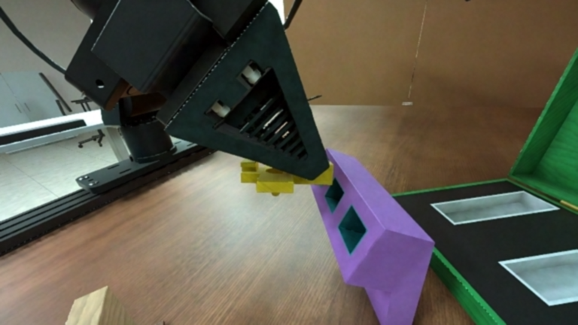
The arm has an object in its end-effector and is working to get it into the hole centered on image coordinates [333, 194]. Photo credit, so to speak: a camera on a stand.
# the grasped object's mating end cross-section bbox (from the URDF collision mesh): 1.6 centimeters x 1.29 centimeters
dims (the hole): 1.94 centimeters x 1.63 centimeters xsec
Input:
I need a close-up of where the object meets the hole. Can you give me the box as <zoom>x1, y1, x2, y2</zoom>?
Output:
<zoom>220, 90, 410, 280</zoom>
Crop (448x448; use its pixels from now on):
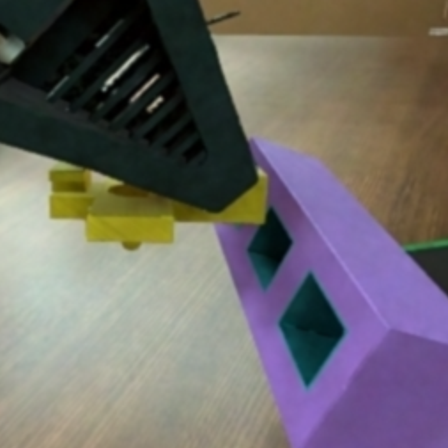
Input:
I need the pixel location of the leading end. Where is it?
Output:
(260, 192)
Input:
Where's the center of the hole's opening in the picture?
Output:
(268, 246)
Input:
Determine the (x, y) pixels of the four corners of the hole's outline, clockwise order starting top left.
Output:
(271, 205), (293, 242), (264, 291), (247, 250)
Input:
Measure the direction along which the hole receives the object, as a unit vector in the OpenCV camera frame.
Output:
[0.92, 0.30, 0.24]
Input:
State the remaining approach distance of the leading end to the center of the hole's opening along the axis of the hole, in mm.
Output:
8 mm
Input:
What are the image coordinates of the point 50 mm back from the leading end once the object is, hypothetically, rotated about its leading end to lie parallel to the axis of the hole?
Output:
(84, 134)
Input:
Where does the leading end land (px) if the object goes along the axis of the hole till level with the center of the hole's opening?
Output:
(286, 201)
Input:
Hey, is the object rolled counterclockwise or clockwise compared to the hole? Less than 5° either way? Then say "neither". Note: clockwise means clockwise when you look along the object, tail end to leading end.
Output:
counterclockwise
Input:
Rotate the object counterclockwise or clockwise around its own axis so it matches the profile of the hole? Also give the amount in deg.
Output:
clockwise, 12°
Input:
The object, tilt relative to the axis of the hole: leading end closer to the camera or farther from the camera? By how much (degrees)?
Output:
closer, 14°
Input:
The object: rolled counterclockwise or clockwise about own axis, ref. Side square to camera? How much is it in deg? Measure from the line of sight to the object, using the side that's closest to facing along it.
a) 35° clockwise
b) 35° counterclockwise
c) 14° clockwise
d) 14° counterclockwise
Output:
c
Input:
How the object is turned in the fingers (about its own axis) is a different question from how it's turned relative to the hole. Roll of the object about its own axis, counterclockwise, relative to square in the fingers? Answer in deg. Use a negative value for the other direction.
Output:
+12
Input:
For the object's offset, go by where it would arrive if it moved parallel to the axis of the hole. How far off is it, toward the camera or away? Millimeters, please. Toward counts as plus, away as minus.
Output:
+3 mm
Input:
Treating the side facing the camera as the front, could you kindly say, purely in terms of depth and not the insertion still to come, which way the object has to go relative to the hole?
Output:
Toward the back
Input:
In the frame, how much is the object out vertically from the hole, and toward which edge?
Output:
14 mm, toward the top edge
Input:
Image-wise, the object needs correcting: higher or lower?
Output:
Lower
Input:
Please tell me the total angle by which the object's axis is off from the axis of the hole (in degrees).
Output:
21°
